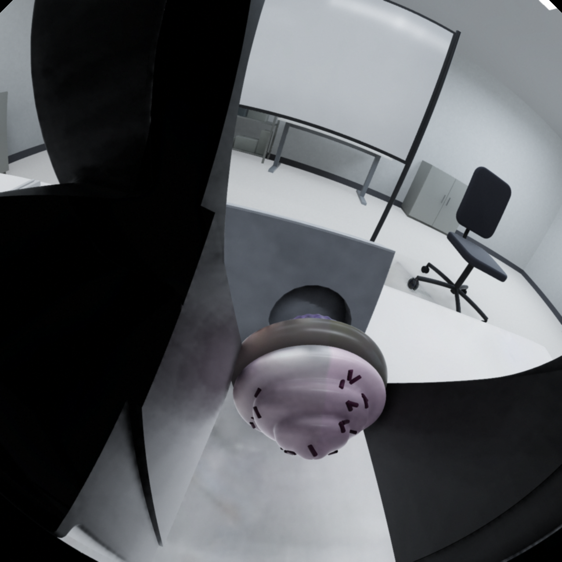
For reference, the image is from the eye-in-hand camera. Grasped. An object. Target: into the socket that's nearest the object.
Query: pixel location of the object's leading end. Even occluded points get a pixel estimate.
(311, 341)
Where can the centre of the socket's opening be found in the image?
(310, 325)
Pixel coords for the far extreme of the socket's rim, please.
(319, 358)
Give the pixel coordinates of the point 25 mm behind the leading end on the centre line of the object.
(312, 386)
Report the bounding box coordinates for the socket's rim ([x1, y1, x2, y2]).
[267, 285, 351, 360]
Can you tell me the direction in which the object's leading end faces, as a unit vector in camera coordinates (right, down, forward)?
[0.07, -0.43, 0.90]
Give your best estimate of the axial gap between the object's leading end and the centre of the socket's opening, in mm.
19.9
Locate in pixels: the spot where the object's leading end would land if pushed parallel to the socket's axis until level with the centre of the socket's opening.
(305, 320)
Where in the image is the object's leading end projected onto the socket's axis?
(316, 346)
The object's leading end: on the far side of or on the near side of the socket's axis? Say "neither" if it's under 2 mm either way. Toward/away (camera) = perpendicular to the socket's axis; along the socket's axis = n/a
Near side
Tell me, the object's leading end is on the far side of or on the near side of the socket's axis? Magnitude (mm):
3.0 mm to the near side
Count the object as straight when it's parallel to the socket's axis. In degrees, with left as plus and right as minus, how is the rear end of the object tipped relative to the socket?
+8°
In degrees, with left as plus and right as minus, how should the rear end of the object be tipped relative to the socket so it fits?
-8°
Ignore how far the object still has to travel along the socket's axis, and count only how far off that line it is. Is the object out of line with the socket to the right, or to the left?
left
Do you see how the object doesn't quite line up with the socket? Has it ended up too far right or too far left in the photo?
It's ended up too far left.
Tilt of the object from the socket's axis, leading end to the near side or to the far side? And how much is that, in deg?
6 deg to the near side
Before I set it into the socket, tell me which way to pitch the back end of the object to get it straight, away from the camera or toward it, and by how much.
Toward the camera by 6°
